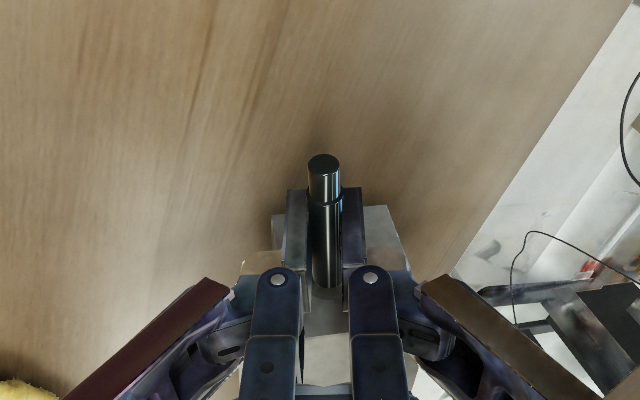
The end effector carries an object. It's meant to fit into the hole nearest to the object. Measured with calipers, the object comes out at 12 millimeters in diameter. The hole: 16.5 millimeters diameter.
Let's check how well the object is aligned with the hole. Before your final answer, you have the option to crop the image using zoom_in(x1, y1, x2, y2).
zoom_in(260, 170, 440, 350)
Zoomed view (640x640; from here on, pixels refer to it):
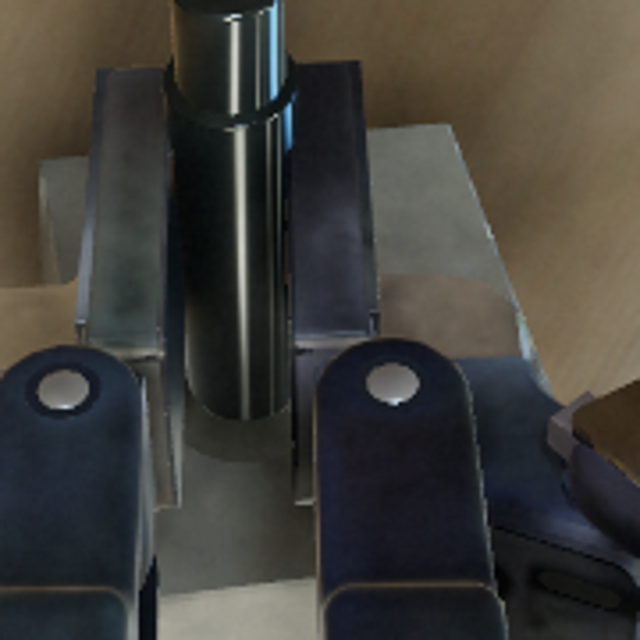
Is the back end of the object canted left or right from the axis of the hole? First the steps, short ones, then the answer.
Leading end at [245, 374]
50 mm back along its center line: [228, 33]
If it were straight, that would be at [274, 2]
The difference has a component of 43.2 px left
At about 11.62 px/mm, that's 43.2 / 11.62 = 3.7 mm
Its back end leans asin(3.7 / 50) = 4° that way, so its leading end points right
=> left
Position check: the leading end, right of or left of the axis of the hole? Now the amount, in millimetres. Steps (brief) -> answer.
Leading end at [245, 374], hole at [239, 398]
Gap along the axis ≈ 3.4 mm
Pushed straight in, it lands at [243, 395]
Its miss has a component of 3.2 px right
Scale that way ≈ 9.52 px/mm
Offset = 3.2 / 9.52 = 0.3 mm
=> right, 0.3 mm
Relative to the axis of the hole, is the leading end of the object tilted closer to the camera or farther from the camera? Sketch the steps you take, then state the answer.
Leading end at [245, 374]
50 mm back along its center line: [228, 33]
If it were straight, that would be at [274, 2]
The difference has a component of 30.9 px closer to the camera
At about 7.44 px/mm, that's 30.9 / 7.44 = 4.2 mm
Its back end leans asin(4.2 / 50) = 5° that way, so its leading end points farther from the camera
=> farther
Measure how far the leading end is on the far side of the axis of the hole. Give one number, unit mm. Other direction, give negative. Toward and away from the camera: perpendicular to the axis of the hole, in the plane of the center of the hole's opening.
0.5
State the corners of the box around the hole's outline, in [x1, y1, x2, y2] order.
[161, 338, 318, 462]
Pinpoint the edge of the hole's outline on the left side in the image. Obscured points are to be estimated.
[161, 392]
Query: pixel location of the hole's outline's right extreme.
[318, 405]
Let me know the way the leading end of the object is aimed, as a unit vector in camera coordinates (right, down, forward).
[0.04, 0.68, 0.73]
